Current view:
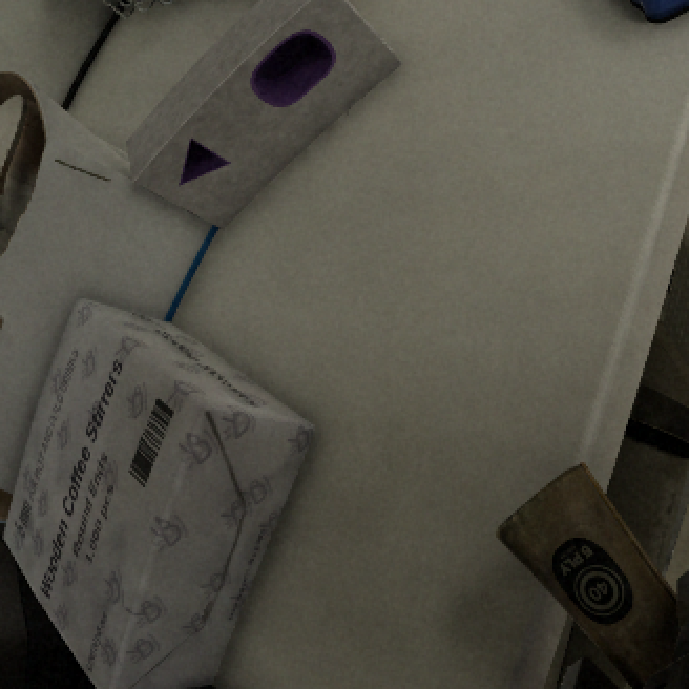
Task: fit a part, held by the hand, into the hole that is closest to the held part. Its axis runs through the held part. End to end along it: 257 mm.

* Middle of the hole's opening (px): (293, 69)
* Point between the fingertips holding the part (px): (654, 642)
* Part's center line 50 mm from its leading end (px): (641, 633)
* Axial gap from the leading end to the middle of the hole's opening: 242.7 mm
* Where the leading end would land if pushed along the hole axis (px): (292, 69)
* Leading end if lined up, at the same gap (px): (539, 496)
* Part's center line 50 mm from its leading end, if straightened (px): (628, 644)

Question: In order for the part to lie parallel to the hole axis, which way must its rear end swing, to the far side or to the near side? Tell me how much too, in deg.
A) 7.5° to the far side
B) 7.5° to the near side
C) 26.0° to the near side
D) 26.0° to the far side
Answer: B

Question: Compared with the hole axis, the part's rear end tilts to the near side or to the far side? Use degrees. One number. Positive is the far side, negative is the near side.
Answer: +7.5

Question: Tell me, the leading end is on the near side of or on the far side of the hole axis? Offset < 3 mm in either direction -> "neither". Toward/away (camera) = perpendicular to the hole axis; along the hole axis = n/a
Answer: neither

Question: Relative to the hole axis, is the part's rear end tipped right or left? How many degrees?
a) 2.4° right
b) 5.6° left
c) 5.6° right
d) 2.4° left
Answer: c

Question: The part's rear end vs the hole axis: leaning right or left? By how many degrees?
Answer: Right, 5.6°
